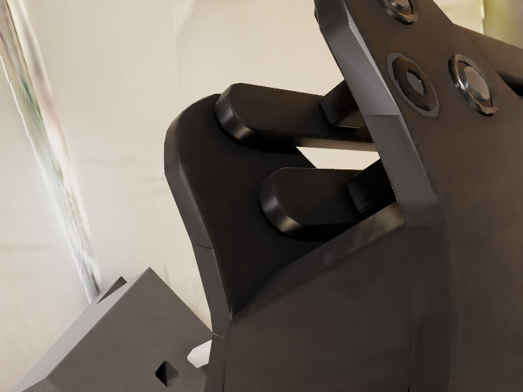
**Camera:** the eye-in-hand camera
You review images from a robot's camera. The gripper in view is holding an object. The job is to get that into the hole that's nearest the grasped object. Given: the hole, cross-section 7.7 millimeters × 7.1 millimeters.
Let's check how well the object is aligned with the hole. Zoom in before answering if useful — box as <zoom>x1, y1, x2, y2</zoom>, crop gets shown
<zoom>120, 292, 220, 392</zoom>
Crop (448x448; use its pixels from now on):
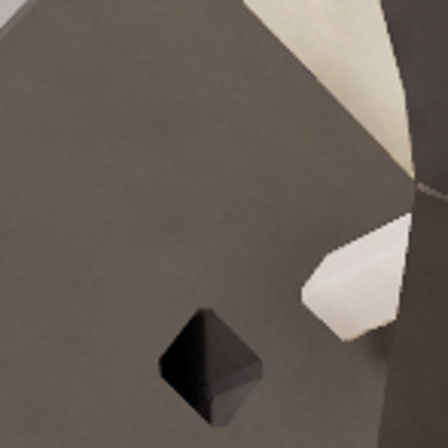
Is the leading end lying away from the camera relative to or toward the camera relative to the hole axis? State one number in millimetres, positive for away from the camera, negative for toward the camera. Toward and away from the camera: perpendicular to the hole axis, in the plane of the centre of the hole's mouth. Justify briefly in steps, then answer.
Leading end at (339, 297), hole at (211, 367)
Gap along the axis ≈ 17.6 mm
Pushed straight in, it lands at (225, 347)
Its miss has a component of 20.3 px away from the camera
Scale that way ≈ 11.04 px/mm
Offset = 20.3 / 11.04 = 1.8 mm
Answer: 1.8
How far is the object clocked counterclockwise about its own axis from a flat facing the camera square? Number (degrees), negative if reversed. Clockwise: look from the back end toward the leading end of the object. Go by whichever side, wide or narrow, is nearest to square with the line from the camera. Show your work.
Across its leading end, its midline runs from (314, 272) to (364, 321)
Square to the camera, that would run from (324, 264) to (354, 330)
So it's rolled about 24° counterclockwise
Answer: 24
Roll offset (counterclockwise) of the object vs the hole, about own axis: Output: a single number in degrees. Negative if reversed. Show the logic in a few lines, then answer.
Across its leading end, its midline runs from (314, 272) to (364, 321)
Matched to the hole, that would run from (314, 272) to (364, 322)
So it's rolled about 0°
Answer: 0
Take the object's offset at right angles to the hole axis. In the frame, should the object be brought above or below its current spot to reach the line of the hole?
Below
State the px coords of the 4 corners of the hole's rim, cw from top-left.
(203, 301), (269, 367), (219, 435), (152, 367)
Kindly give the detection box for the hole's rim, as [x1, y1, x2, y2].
[152, 301, 269, 435]
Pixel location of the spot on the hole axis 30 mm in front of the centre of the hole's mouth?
(414, 279)
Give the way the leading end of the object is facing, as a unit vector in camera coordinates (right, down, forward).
[-0.56, 0.43, 0.71]
